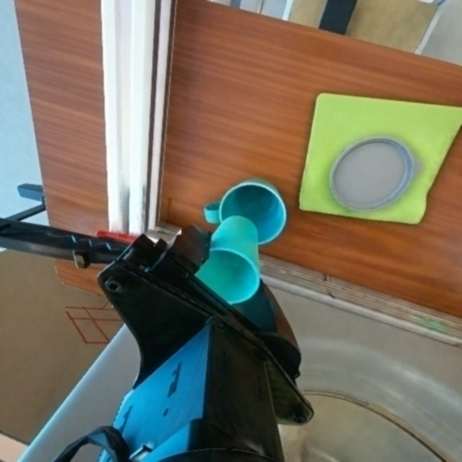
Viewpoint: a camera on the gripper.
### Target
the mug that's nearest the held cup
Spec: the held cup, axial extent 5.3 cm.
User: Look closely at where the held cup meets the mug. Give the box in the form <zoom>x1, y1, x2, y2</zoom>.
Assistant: <zoom>180, 150, 330, 300</zoom>
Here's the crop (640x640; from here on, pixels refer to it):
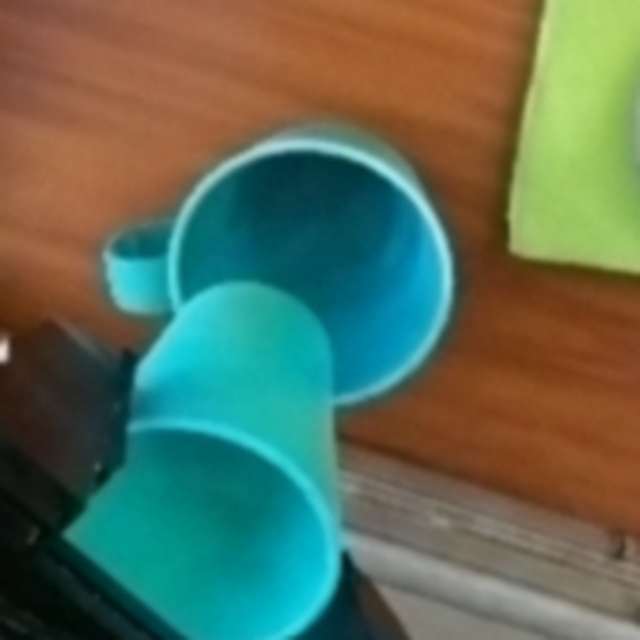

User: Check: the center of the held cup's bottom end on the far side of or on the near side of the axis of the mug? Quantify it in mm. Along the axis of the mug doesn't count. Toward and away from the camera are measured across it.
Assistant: 4.5 mm to the far side

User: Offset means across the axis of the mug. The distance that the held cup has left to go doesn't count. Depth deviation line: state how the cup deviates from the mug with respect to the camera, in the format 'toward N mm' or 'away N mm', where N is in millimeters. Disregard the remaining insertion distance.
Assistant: away 4.5 mm

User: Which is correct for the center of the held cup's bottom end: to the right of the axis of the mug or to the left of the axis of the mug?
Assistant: left

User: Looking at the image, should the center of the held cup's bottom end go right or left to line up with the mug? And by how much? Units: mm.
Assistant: 5.7 mm right

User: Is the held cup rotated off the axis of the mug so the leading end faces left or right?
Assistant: left

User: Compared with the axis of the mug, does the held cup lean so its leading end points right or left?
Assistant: left
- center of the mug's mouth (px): [306, 283]
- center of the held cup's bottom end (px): [249, 354]
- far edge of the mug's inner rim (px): [266, 392]
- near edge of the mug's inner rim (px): [351, 159]
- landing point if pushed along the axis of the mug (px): [273, 293]
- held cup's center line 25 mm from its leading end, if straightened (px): [222, 424]
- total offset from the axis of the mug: 7.2 mm
